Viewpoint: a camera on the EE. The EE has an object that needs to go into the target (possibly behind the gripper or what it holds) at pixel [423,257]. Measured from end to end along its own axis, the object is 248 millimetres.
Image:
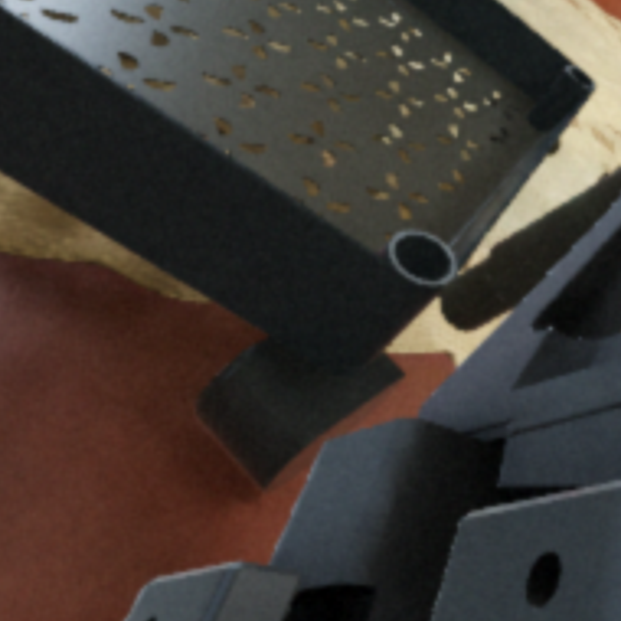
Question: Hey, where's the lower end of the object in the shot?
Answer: (462, 305)
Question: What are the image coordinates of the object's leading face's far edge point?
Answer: (477, 288)
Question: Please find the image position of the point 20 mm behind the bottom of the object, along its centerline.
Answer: (524, 269)
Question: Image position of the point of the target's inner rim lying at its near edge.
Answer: (408, 272)
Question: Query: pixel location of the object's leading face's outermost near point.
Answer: (446, 323)
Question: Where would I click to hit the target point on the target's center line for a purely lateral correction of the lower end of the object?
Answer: (431, 248)
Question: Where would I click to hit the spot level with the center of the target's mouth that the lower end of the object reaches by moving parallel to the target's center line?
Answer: (454, 314)
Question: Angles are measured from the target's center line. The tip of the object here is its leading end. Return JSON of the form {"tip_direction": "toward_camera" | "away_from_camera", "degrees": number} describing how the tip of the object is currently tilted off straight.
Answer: {"tip_direction": "away_from_camera", "degrees": 6.6}
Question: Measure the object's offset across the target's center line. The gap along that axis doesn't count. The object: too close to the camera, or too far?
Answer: Too close
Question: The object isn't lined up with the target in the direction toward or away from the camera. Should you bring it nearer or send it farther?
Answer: Farther
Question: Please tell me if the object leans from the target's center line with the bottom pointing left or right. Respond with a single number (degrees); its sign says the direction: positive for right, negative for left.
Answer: -13.1
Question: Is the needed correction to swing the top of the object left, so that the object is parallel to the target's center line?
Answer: yes
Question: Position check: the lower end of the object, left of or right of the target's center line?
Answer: right
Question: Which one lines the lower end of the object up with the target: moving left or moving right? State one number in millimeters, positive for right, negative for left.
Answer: -14.6
